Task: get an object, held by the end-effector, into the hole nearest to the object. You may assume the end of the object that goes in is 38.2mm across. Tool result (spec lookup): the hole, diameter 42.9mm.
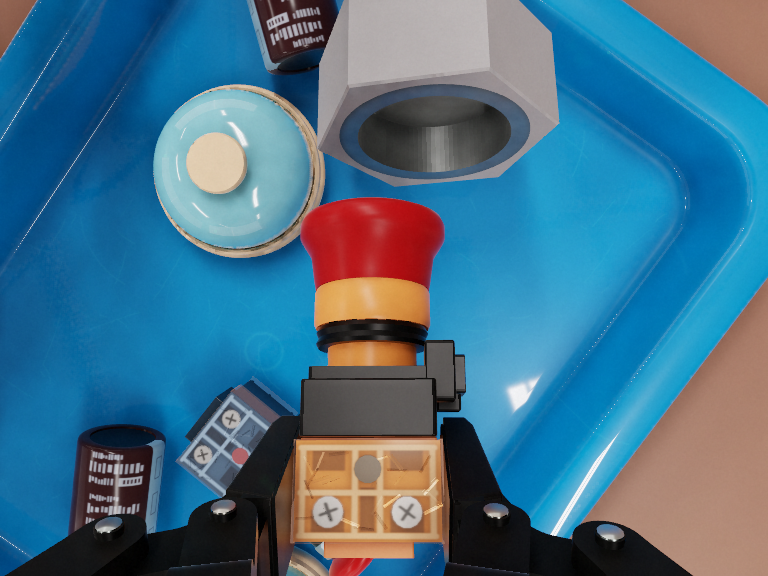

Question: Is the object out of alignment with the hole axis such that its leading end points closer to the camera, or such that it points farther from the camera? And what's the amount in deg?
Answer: Closer, 1 deg
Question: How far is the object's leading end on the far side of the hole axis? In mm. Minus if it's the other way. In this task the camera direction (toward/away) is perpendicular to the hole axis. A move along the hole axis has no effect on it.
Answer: -3.1
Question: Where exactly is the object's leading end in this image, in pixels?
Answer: (372, 218)
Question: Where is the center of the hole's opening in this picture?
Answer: (433, 138)
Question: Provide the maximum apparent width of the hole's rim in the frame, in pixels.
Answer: 154 px
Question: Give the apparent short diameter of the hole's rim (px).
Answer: 76 px
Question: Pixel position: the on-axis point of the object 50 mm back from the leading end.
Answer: (372, 408)
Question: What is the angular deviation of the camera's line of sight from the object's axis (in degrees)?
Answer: 69 deg
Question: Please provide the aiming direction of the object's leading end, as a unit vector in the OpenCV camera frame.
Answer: [0.00, -0.97, 0.25]
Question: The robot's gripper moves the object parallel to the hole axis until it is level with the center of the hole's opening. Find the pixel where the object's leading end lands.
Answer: (372, 134)
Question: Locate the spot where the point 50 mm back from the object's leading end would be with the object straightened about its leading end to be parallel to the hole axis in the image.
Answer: (372, 408)
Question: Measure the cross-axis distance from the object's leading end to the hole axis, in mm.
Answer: 17.4 mm
